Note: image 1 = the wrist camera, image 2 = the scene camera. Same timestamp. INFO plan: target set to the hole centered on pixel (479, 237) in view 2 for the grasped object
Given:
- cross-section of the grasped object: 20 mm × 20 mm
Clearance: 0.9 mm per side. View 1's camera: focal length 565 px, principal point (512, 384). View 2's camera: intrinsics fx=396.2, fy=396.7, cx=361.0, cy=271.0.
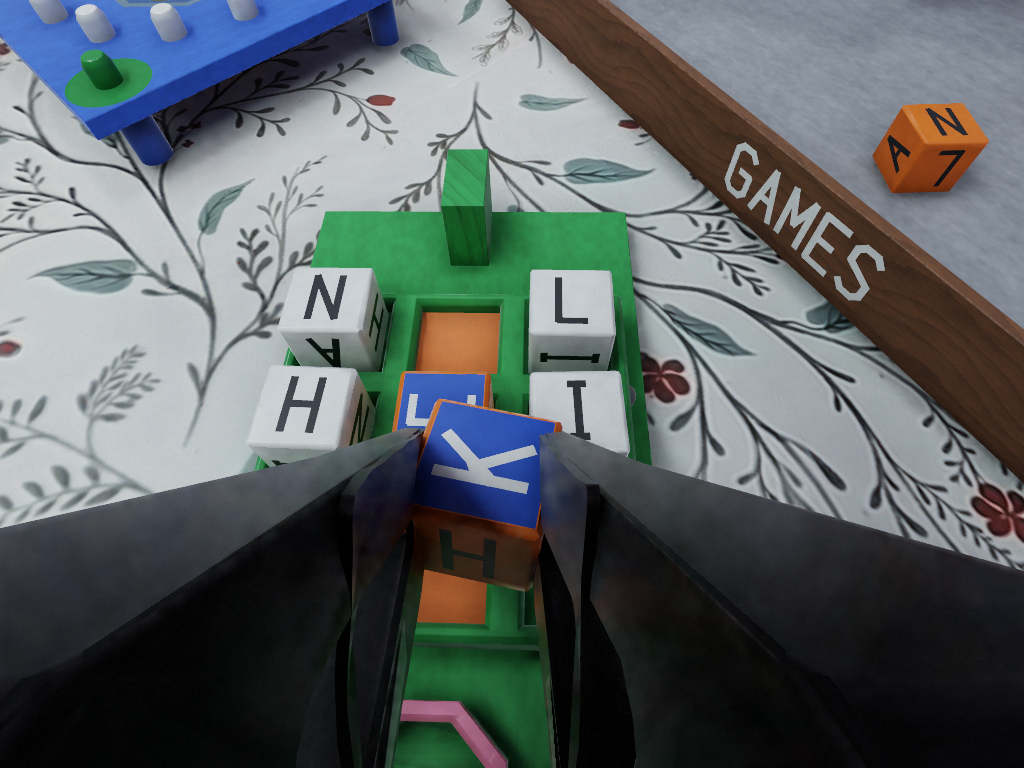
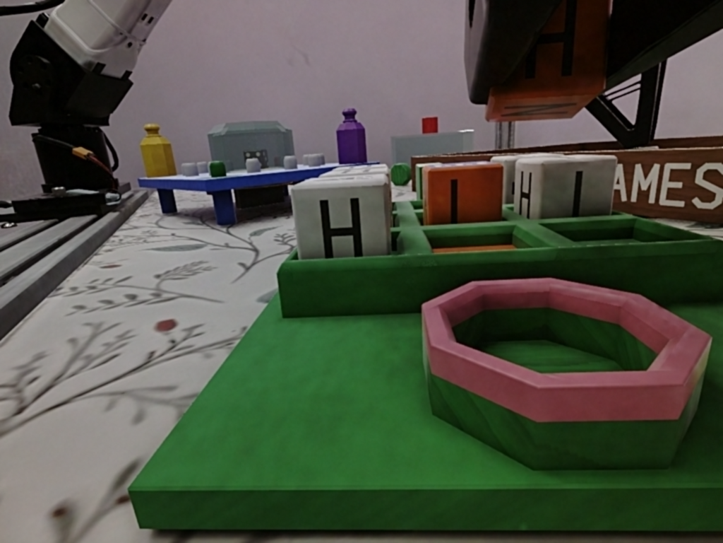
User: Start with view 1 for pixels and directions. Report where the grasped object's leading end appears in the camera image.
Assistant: (483, 524)
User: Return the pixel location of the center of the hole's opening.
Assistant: (435, 565)
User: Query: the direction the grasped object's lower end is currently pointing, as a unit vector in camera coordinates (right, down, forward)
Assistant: [-0.05, 0.65, 0.76]
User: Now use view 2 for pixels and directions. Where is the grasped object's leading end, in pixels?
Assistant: (536, 110)
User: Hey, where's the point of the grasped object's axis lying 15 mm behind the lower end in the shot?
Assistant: (541, 33)
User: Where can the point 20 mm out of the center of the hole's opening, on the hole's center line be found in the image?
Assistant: (480, 146)
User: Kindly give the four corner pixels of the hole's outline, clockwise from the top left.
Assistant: (423, 230), (515, 224), (552, 246), (433, 252)
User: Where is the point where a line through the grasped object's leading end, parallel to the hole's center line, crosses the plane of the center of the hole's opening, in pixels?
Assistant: (529, 233)
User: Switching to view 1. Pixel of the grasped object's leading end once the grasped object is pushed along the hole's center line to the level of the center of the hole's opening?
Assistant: (491, 561)
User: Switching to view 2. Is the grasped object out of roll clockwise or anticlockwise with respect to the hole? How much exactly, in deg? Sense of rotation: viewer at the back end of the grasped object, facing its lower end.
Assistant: clockwise, 10°
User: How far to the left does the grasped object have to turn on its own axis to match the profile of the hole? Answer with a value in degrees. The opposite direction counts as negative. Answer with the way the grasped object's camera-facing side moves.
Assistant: -10
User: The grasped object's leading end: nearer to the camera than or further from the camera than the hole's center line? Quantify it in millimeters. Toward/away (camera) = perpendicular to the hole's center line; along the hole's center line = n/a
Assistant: further, 4 mm
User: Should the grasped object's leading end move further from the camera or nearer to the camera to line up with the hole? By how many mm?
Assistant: nearer, 4 mm
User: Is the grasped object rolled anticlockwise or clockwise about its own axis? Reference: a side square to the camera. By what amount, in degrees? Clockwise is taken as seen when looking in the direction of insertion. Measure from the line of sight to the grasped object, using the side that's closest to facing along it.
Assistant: anticlockwise, 9°
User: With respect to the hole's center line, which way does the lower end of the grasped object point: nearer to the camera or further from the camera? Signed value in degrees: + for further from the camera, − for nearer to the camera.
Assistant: -11
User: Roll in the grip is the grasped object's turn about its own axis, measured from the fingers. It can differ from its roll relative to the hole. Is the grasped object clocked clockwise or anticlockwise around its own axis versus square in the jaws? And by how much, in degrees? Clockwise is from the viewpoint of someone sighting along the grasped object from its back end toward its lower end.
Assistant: clockwise, 12°
